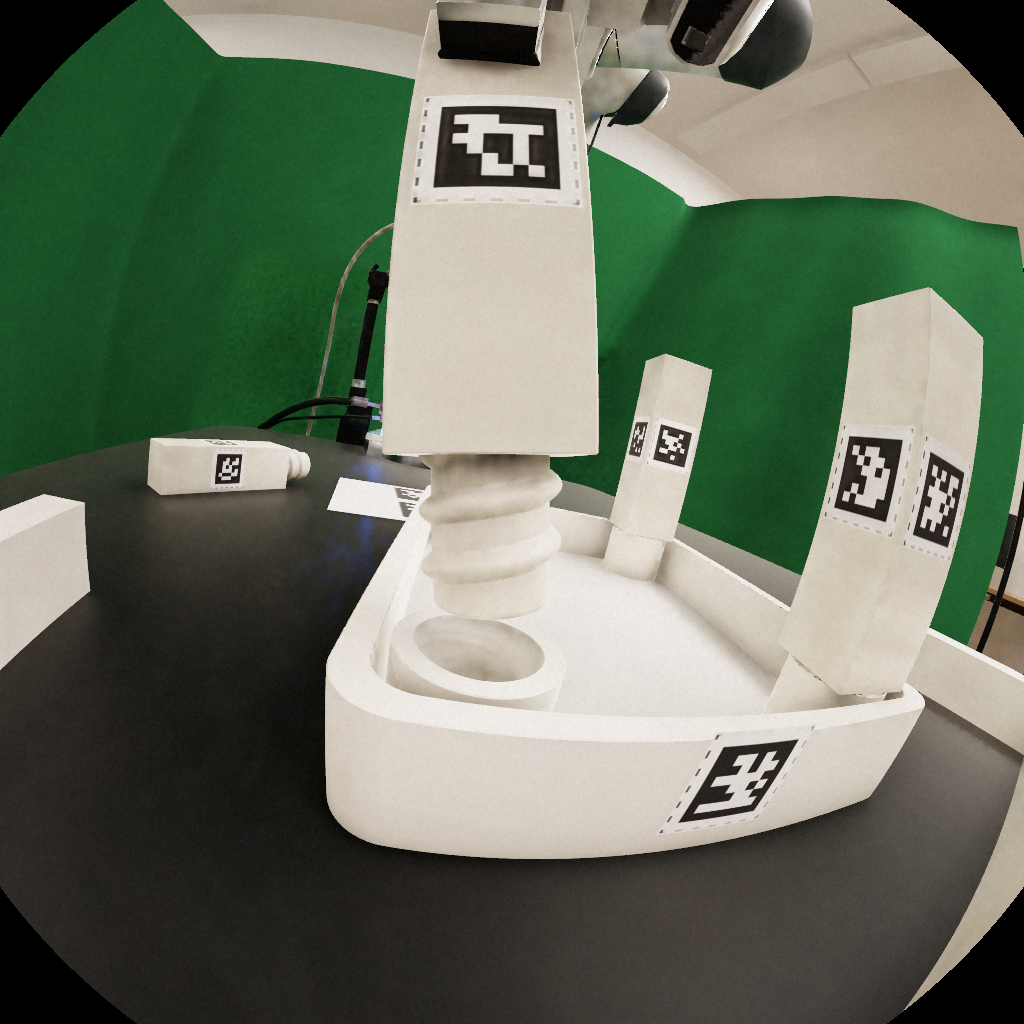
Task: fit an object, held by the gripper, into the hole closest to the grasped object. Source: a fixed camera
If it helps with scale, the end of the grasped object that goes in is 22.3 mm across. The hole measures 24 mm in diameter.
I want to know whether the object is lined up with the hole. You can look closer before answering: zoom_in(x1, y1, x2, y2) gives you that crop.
zoom_in(300, 250, 920, 870)
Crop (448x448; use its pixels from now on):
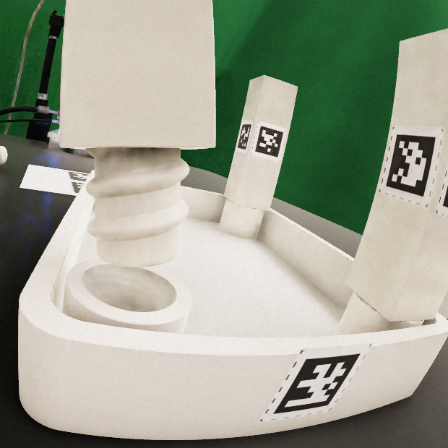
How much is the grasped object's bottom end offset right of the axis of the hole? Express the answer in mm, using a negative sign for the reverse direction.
0.1
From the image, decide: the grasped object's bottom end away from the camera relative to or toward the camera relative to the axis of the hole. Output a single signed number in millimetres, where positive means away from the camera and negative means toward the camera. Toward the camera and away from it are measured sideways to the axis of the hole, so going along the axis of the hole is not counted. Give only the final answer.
-0.3
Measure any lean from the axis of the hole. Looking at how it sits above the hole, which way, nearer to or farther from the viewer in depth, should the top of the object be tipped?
Toward the viewer
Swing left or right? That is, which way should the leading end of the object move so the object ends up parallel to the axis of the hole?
Left
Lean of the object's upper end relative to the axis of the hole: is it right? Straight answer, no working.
No
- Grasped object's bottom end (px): (137,254)
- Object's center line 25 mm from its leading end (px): (137,151)
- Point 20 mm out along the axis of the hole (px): (146,211)
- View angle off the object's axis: 72 deg
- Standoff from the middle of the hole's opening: 8.9 mm
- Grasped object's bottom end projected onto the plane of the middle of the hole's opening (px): (130,285)
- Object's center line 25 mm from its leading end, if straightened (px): (159,154)
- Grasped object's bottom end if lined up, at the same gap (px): (137,254)
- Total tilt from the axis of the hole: 13 deg
